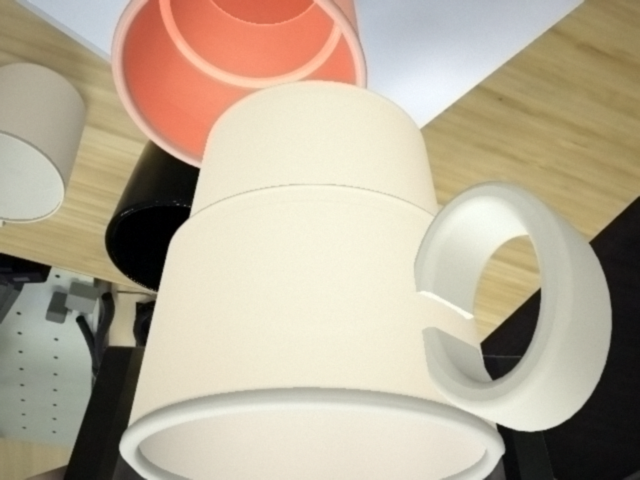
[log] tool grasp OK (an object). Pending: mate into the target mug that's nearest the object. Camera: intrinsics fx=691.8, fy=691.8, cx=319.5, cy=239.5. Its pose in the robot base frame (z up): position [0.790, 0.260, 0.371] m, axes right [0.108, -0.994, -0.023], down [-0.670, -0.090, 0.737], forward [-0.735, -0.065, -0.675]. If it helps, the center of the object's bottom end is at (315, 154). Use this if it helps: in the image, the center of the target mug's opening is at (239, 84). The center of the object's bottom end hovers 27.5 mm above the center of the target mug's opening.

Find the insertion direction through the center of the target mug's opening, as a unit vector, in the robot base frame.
[0.00, 0.00, -1.00]
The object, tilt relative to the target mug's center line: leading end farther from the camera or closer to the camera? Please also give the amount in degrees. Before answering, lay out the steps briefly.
If it were straight, the object would be seen about 41° from end-on
It's seen about 51° from end-on
Its rear end leans 51 - 41 = 10° farther from the camera, so its leading end points closer to the camera
Answer: 10 degrees closer
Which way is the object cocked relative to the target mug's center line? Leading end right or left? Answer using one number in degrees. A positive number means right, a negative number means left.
-2
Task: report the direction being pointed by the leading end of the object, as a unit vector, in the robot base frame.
[0.17, 0.04, -0.98]
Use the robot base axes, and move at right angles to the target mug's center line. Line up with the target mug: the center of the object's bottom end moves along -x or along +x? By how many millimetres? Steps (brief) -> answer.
Move right ≈ -19.0 mm, along [-0.02, -1.00, 0.00]
Move farther from the camera ≈ 3.9 mm, along [-1.00, 0.02, 0.00]
x: -19.0 × -0.02 + 3.9 × -1.0 = -3.5 mm
Answer: 3.5 mm -x
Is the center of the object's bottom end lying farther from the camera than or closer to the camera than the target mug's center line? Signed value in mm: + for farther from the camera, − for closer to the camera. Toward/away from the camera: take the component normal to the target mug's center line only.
-3.9
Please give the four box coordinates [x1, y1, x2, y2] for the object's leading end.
[207, 76, 424, 215]
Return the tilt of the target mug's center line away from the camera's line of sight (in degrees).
36
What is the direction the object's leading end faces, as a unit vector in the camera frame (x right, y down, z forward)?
[0.01, -0.85, 0.53]
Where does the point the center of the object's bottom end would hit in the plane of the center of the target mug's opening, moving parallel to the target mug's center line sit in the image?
(318, 80)
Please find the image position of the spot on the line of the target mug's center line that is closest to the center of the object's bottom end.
(227, 158)
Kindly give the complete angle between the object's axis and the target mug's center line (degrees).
10
